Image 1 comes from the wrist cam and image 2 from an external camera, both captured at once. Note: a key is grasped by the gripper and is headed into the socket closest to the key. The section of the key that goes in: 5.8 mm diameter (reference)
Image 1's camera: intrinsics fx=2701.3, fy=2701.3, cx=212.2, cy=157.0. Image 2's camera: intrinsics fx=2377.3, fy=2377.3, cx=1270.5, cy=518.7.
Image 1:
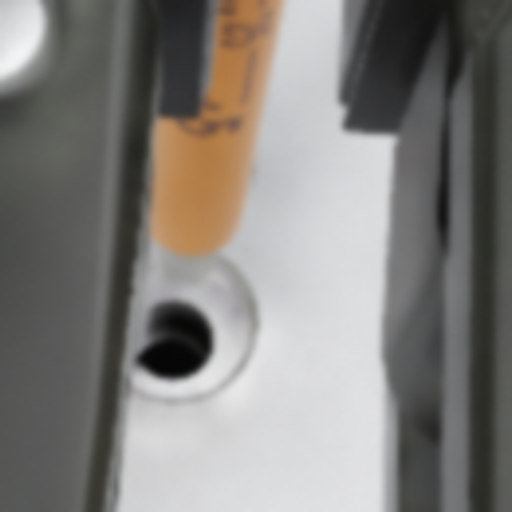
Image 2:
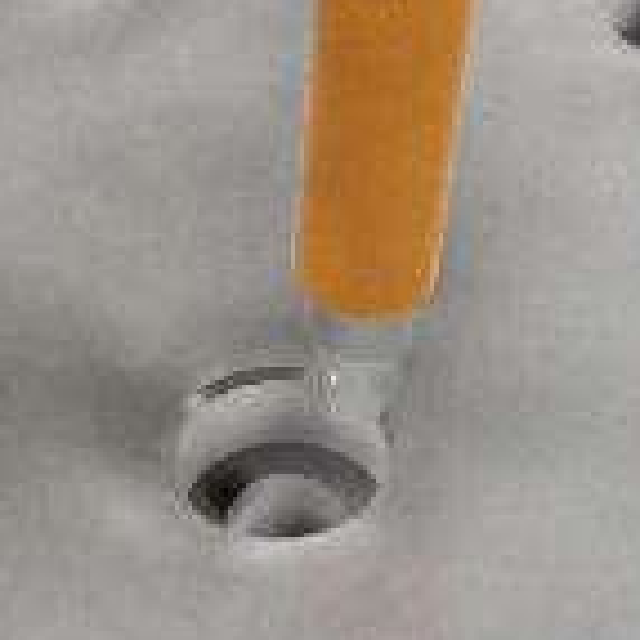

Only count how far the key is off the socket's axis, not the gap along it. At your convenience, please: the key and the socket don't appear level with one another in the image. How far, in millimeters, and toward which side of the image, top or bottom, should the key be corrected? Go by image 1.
Toward the bottom, 4 mm
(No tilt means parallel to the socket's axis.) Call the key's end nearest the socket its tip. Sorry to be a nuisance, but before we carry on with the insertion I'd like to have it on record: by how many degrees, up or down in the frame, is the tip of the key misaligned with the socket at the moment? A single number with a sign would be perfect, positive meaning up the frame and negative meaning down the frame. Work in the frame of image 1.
-5.1°
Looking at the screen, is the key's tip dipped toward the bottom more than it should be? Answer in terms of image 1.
Yes
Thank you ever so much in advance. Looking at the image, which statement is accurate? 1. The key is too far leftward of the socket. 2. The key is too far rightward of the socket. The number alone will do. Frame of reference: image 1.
2
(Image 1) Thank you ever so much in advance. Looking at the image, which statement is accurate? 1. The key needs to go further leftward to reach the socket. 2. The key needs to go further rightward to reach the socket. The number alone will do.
1
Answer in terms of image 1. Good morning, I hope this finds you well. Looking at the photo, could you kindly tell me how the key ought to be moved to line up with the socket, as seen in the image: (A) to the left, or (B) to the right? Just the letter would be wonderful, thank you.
A
